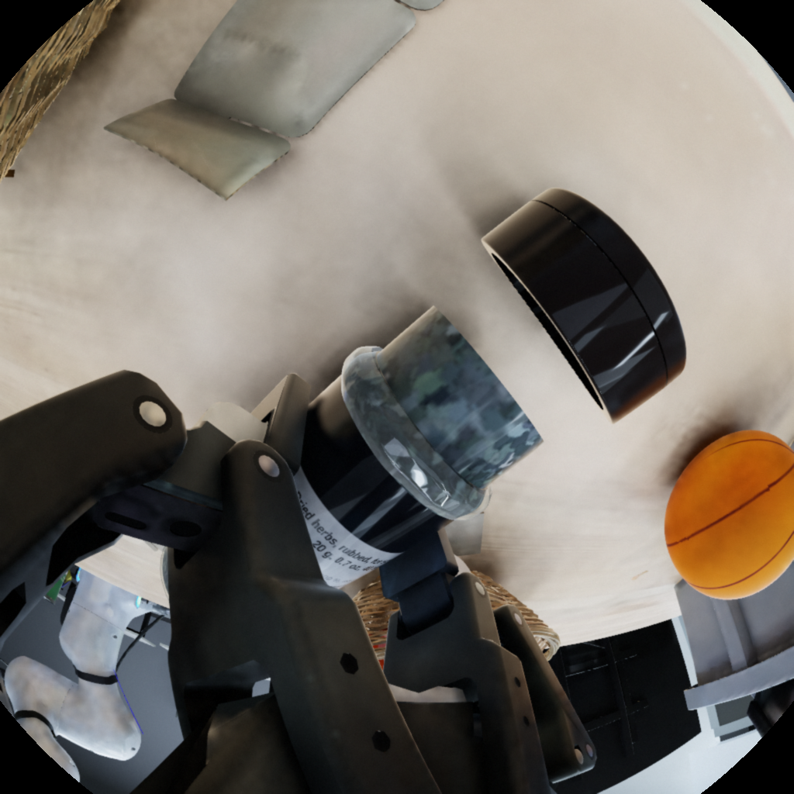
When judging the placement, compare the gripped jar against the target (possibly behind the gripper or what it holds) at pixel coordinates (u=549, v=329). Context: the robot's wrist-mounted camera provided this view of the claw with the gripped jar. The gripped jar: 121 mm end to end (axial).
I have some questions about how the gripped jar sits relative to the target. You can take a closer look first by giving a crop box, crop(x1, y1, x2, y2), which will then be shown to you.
crop(200, 80, 660, 540)
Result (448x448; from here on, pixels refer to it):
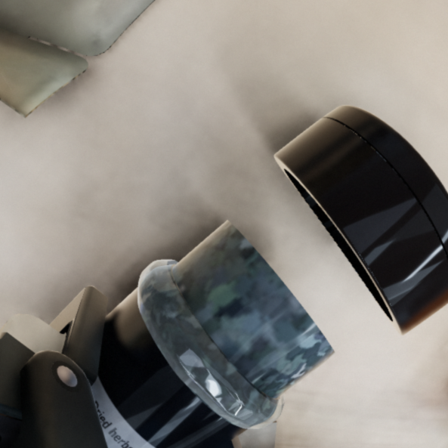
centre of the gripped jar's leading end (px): [282, 286]
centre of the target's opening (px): [340, 243]
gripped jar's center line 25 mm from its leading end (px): [204, 349]
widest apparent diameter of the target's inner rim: 187 px
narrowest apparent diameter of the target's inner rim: 11 px
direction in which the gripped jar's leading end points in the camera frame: [0.75, -0.63, -0.22]
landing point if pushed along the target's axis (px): [340, 244]
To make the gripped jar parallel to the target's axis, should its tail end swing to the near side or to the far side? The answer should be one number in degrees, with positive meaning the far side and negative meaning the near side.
+11
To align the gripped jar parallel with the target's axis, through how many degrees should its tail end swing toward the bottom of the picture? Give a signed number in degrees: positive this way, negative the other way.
-4
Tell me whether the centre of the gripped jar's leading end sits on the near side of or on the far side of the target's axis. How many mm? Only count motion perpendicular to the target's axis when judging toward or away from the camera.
Can't tell exactly from this view: somewhere between 12.0 mm to the near side and 8.0 mm to the far side. I'd look again from closer, or from another side.
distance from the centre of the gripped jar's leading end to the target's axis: 1.8 mm
